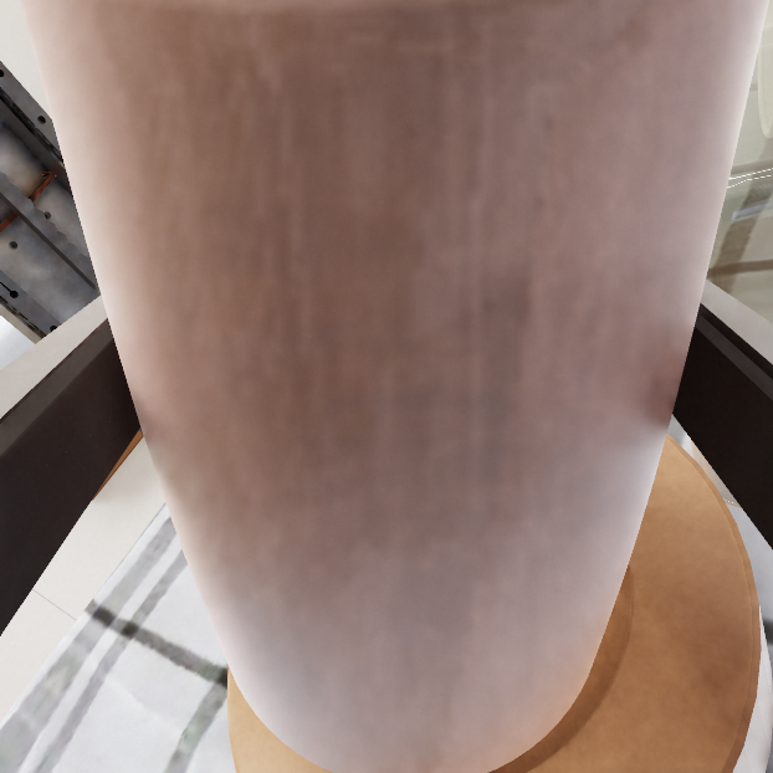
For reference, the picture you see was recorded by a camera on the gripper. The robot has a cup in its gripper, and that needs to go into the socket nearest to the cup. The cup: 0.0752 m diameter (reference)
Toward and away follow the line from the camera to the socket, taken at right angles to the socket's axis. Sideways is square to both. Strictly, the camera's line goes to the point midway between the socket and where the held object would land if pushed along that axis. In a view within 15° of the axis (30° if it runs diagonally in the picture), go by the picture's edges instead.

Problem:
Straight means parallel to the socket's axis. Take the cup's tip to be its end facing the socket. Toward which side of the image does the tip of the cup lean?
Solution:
Left
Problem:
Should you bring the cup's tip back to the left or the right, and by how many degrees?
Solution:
The right, 20°
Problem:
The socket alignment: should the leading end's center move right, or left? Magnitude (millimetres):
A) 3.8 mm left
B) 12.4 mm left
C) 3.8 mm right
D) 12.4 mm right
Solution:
C
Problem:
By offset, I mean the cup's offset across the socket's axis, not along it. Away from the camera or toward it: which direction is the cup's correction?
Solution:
Away from the camera.
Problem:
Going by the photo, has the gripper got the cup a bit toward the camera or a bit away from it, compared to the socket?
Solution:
A bit toward the camera, 3.4 mm.
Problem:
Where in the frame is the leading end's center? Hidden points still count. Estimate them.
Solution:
[408, 570]
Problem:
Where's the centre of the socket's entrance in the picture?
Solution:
[448, 586]
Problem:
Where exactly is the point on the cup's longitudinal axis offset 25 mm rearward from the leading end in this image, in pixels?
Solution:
[407, 497]
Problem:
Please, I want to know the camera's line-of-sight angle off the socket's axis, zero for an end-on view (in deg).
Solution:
34°
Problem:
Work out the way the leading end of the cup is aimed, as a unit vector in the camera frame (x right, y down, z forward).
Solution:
[0.02, 0.73, 0.68]
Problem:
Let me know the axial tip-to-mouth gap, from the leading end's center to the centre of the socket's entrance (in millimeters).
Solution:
19.1 mm
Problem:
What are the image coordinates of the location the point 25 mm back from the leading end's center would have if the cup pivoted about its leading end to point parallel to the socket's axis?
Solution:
[347, 507]
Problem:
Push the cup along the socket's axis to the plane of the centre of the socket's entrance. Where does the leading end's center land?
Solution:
[446, 608]
